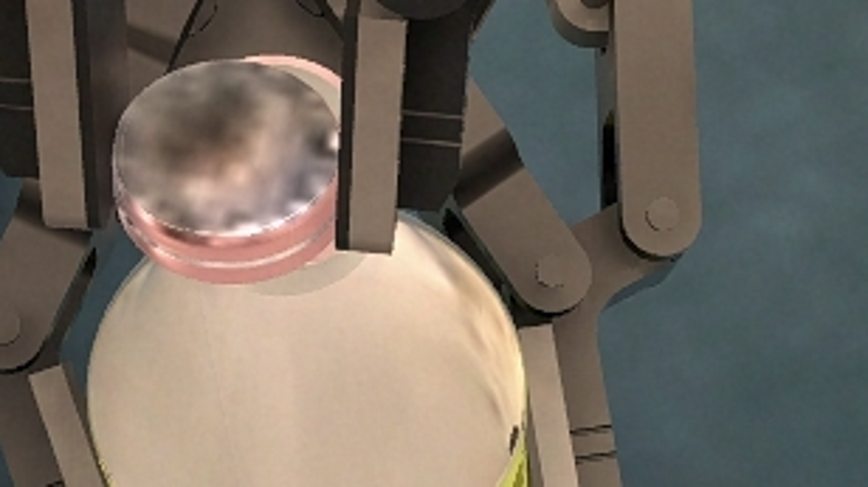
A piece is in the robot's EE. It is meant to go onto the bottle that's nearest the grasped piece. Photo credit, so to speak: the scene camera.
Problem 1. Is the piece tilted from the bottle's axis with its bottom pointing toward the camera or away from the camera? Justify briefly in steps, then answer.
If it were straight, the piece would be seen about 33° from end-on
It's seen about 37° from end-on
Its top leans 37 - 33 = 4° away from the camera, so its bottom points toward the camera
Answer: Toward
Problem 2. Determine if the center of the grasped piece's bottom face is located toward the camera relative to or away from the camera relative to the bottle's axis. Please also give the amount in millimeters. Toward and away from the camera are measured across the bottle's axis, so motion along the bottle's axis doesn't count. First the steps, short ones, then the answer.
Bottom at [233, 189], bottle at [270, 133]
Gap along the axis ≈ 10.6 mm
Pushed straight on, it lands at [237, 235]
Its miss has a component of 100.1 px toward the camera
Scale that way ≈ 6.72 px/mm
Offset = 100.1 / 6.72 = 14.9 mm
Answer: 14.9 mm toward
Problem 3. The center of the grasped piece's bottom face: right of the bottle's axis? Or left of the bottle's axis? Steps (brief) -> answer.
Bottom at [233, 189], bottle at [270, 133]
Gap along the axis ≈ 10.6 mm
Pushed straight on, it lands at [237, 235]
Its miss has a component of 40.2 px left
Scale that way ≈ 8.06 px/mm
Offset = 40.2 / 8.06 = 5.0 mm
Answer: Left
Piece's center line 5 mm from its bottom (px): [232, 163]
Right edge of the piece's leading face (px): [351, 182]
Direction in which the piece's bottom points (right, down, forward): [-0.04, 0.60, 0.80]
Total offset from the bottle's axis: 15.7 mm
